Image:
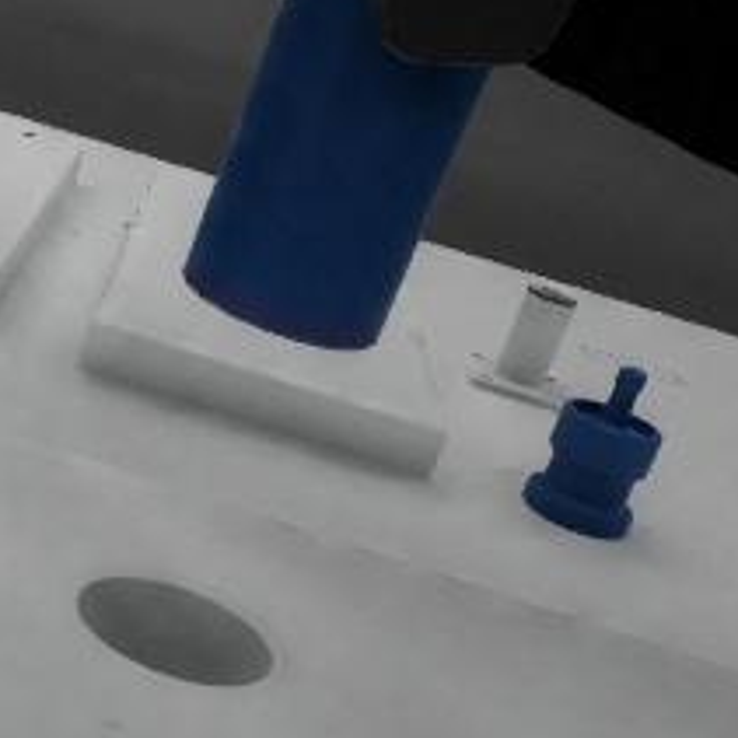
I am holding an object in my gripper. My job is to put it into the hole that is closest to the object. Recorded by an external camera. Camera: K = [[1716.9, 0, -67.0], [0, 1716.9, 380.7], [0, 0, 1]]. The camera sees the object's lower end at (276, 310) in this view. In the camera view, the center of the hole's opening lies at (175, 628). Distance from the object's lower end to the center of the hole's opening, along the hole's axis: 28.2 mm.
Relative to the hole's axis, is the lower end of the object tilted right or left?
Left

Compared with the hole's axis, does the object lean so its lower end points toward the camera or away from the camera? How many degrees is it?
1° toward
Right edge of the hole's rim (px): (272, 665)
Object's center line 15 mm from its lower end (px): (348, 130)
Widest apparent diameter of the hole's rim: 205 px
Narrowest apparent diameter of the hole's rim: 87 px
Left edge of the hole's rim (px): (79, 592)
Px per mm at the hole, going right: 12.2
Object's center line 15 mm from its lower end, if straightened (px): (341, 129)
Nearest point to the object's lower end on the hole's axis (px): (286, 319)
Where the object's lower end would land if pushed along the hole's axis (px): (167, 617)
